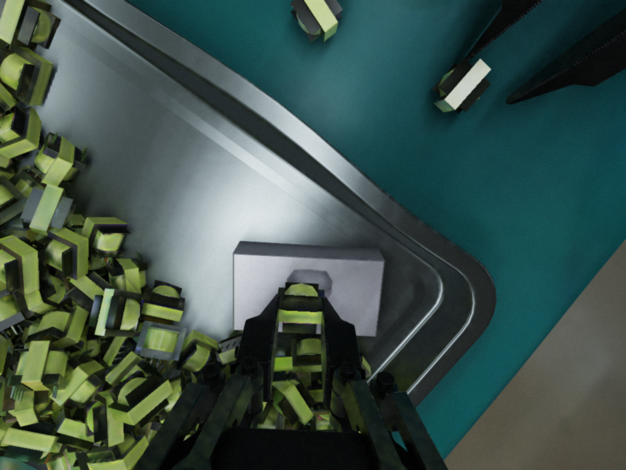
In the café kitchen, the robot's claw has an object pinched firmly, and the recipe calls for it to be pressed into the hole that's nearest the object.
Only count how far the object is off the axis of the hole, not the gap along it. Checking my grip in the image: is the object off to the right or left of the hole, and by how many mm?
Left, 4.2 mm
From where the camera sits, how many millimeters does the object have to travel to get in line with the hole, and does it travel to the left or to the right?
4.2 mm, to the right
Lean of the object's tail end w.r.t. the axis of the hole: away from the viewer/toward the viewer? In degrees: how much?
Away, 10.3 degrees
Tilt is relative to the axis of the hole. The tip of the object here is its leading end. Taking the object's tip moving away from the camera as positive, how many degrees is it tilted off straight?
-10.3°
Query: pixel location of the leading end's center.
(301, 294)
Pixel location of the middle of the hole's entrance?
(309, 286)
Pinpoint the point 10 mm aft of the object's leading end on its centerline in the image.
(300, 305)
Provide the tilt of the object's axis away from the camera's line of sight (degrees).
35.6 degrees
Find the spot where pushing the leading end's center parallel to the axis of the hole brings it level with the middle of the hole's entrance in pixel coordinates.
(301, 285)
